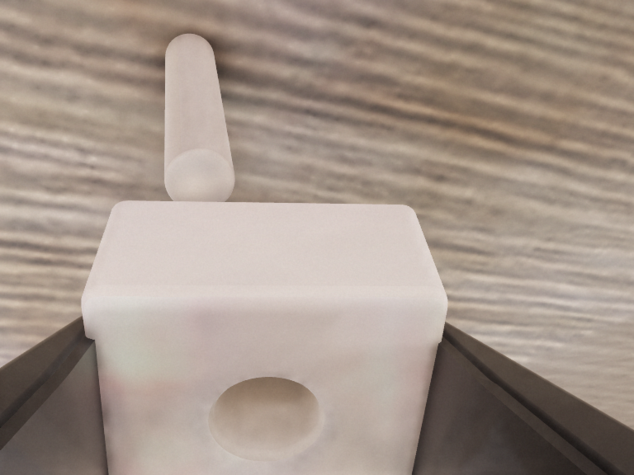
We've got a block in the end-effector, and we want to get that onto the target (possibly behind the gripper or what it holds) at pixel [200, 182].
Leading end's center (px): (264, 318)
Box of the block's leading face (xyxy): [110, 199, 417, 416]
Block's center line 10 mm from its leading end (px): (265, 381)
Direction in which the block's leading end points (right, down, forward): [-0.07, -0.52, 0.85]
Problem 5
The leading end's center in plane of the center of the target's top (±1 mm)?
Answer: No
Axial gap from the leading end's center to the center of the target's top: 19.4 mm
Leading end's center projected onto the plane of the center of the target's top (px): (248, 227)
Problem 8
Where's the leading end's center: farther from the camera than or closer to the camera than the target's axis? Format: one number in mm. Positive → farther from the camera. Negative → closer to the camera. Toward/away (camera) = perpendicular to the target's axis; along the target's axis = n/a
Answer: 7.3
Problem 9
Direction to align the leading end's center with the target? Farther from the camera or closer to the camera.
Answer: Closer
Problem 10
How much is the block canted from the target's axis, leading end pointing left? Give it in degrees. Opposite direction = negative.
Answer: -6
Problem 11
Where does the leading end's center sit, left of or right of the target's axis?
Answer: Right
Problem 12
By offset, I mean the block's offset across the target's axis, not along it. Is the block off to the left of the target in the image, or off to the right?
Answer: It's off to the right.
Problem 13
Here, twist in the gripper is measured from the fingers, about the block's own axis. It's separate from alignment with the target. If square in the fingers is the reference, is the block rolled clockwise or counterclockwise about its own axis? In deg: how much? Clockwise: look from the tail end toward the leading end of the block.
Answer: 1 degree counterclockwise
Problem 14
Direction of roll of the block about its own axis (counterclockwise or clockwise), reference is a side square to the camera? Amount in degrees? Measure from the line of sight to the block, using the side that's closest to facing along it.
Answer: 2 degrees clockwise
